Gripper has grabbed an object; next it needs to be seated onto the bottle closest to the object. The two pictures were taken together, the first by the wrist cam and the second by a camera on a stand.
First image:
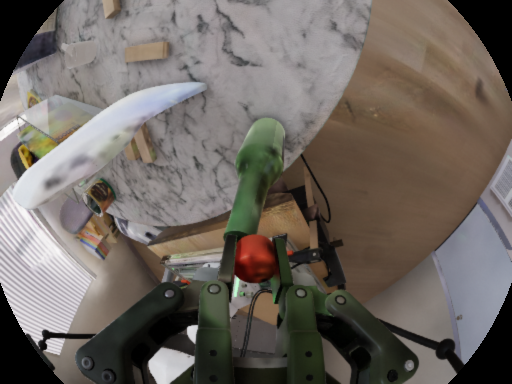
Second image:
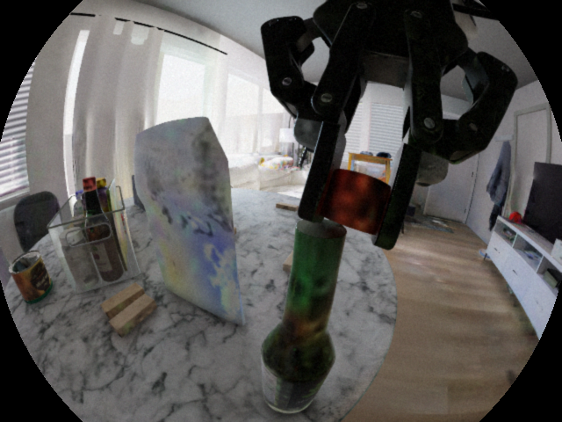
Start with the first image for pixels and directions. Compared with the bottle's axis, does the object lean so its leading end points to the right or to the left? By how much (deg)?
7° left

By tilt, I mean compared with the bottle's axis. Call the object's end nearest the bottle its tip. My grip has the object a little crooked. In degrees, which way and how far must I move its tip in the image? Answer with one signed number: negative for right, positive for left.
-7°

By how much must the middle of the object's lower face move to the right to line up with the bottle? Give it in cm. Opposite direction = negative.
-1.10

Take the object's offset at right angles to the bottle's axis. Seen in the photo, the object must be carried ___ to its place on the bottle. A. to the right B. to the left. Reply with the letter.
B

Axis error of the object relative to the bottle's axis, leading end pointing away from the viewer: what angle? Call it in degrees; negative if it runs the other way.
16

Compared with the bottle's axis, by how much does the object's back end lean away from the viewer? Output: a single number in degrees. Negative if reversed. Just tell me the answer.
-16
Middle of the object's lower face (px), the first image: (254, 249)
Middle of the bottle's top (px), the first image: (239, 241)
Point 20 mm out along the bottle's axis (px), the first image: (232, 268)
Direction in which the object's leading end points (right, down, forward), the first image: [-0.02, -0.42, 0.91]
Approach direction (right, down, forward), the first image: [0.15, -0.63, 0.76]
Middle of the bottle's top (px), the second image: (321, 227)
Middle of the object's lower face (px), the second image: (349, 224)
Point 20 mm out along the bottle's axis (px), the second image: (327, 178)
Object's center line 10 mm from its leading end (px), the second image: (357, 199)
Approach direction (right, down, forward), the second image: [-0.05, 0.95, 0.32]
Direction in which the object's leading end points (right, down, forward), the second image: [-0.29, 0.95, 0.13]
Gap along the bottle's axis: 0.39 cm
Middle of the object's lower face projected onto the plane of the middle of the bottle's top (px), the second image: (347, 233)
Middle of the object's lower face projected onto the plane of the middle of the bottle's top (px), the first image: (255, 244)

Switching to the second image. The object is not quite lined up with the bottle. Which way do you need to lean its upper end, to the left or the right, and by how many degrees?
To the left, 10°
